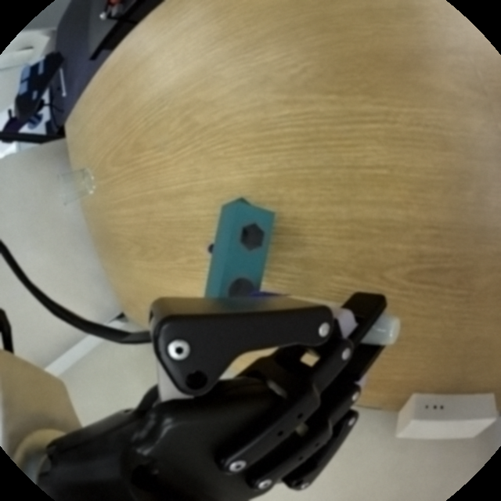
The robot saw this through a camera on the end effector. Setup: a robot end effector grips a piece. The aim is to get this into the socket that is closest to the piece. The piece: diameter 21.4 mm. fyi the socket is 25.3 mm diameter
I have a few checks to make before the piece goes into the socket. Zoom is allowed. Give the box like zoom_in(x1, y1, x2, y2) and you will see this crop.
zoom_in(210, 240, 310, 340)
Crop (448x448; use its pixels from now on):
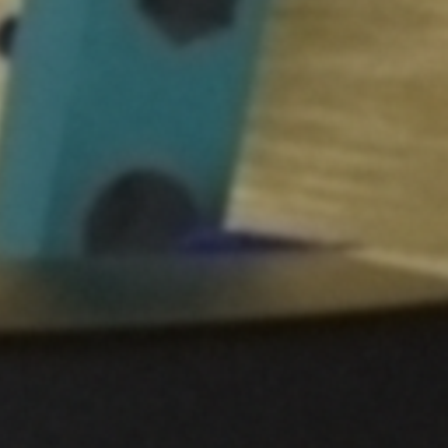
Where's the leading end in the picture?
(198, 266)
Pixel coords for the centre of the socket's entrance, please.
(142, 230)
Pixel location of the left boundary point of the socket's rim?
(82, 238)
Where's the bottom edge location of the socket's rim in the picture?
(142, 291)
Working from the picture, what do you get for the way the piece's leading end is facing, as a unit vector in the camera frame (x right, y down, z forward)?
[-0.54, 0.04, 0.84]
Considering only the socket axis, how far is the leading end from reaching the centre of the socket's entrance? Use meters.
0.0017 m
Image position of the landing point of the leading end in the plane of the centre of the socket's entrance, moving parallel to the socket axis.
(194, 264)
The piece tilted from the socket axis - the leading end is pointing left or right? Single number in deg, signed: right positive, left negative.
-7
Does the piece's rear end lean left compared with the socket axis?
no
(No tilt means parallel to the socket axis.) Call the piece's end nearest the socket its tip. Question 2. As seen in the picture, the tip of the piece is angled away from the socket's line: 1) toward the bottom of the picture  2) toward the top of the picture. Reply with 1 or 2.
1
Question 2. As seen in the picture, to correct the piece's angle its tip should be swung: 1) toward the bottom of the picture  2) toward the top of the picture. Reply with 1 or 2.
2
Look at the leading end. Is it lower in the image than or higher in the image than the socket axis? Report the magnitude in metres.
0.0086 m lower
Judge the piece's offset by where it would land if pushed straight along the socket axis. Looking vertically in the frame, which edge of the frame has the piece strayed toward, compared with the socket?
The bottom edge
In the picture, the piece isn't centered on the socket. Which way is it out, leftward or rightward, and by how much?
Rightward, 11.7 mm
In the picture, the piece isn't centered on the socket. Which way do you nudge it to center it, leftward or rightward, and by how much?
Leftward, 11.7 mm
